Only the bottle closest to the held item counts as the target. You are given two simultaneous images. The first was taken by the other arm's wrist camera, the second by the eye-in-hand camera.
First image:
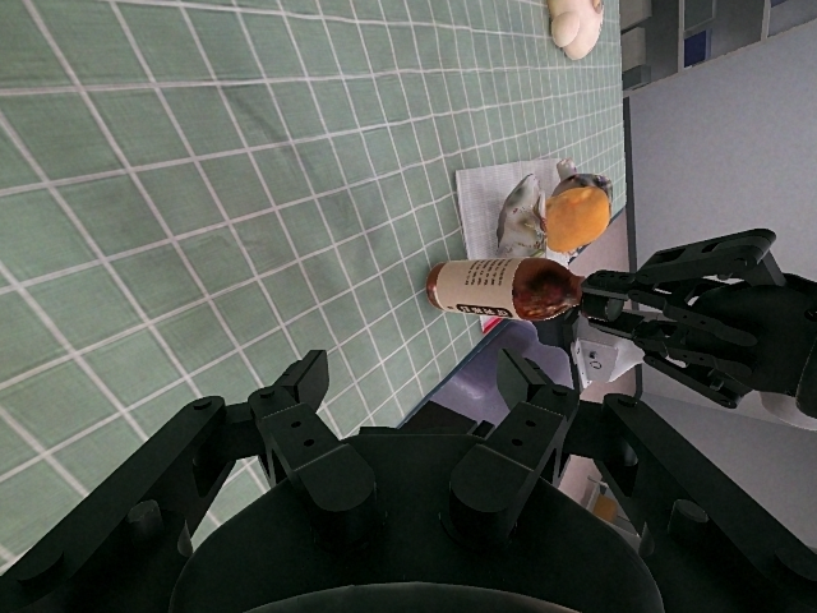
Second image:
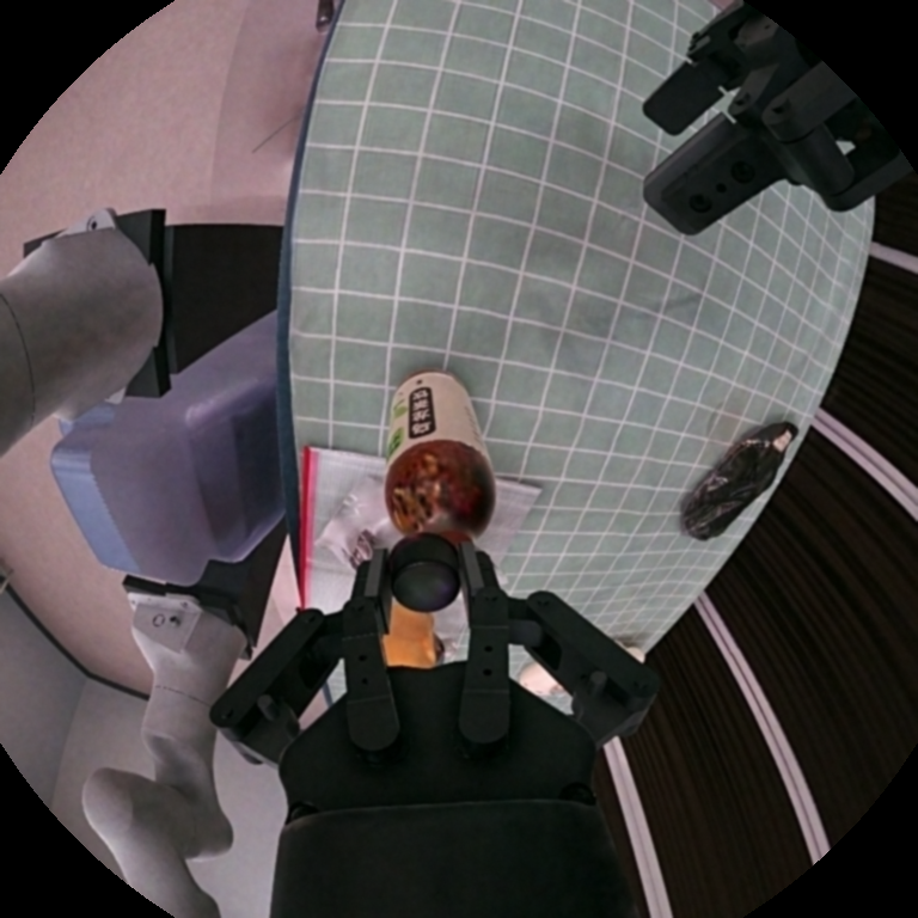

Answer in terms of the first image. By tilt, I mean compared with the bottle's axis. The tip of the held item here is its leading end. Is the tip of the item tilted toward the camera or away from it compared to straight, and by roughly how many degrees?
Away from the camera, 11°

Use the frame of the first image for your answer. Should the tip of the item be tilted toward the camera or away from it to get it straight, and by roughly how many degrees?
Toward the camera, 11°

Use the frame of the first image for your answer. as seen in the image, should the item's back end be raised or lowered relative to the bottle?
it should be raised.

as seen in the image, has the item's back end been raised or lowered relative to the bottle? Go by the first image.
it's been lowered.

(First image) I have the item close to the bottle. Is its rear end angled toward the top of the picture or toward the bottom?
Bottom

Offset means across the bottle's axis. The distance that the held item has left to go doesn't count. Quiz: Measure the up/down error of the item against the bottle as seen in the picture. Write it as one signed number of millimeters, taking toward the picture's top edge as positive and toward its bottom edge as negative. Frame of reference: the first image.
-8 mm

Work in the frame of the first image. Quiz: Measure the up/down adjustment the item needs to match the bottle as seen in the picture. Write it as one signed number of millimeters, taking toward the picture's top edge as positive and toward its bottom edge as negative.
+8 mm

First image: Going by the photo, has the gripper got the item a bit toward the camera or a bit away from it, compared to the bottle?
A bit away from the camera, 8 mm.

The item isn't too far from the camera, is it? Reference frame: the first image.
Yes, it is.

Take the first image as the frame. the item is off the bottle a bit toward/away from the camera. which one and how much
away, 8 mm
